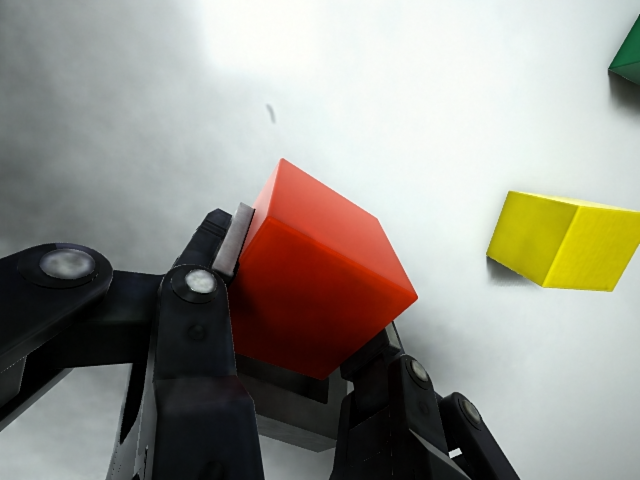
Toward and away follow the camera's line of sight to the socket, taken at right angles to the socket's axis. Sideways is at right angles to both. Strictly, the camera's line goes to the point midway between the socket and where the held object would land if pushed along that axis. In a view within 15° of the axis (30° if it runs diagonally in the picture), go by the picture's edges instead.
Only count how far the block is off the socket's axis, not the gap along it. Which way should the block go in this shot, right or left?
It should go right.
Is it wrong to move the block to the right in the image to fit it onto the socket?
No
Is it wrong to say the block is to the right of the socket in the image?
Yes
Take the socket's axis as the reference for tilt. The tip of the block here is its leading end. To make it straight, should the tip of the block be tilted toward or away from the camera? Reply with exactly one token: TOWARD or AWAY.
AWAY
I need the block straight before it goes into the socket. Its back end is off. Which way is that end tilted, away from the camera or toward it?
Away from the camera.
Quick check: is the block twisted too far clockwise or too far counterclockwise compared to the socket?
counterclockwise
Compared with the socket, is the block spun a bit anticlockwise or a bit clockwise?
anticlockwise
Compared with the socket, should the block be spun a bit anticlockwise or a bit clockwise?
clockwise
